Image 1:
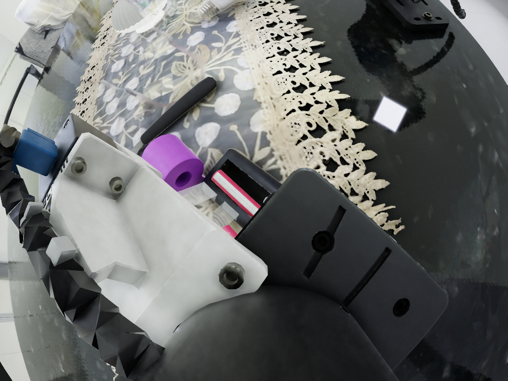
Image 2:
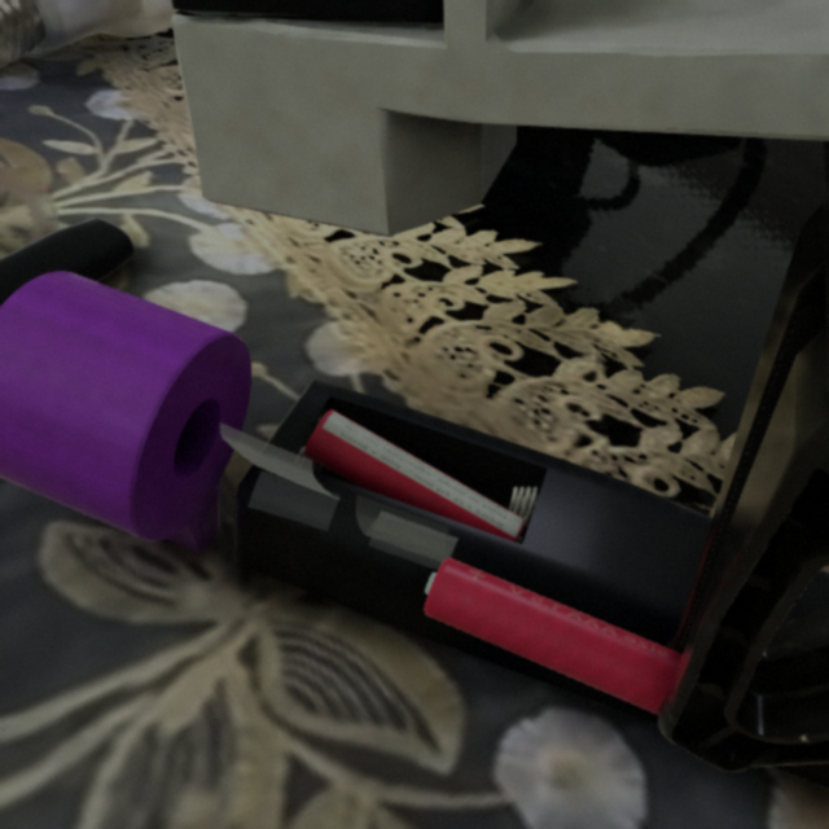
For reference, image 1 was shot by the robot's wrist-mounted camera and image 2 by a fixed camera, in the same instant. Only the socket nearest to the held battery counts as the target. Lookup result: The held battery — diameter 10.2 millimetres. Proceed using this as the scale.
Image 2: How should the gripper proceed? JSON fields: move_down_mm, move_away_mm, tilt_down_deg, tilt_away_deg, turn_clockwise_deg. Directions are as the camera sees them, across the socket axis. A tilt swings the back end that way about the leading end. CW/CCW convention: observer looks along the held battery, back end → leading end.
{"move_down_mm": -7.7, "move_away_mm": -1.8, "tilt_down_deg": 0, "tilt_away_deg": 0, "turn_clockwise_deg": 0}
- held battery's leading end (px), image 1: [222, 228]
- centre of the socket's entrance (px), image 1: [183, 179]
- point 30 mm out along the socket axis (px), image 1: [207, 206]
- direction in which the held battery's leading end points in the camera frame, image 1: [-0.68, -0.65, 0.34]
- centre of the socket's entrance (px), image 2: [197, 438]
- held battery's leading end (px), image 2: [428, 582]
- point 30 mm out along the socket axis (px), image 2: [352, 501]
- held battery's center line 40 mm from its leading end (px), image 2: [660, 680]
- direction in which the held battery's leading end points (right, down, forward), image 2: [-0.92, -0.35, 0.19]
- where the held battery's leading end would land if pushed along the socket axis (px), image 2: [183, 480]
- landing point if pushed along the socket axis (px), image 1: [183, 186]
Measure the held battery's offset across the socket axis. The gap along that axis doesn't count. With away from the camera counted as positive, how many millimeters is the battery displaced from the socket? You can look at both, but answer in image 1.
7.3 mm
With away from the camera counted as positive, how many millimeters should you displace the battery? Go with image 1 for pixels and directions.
-7.3 mm
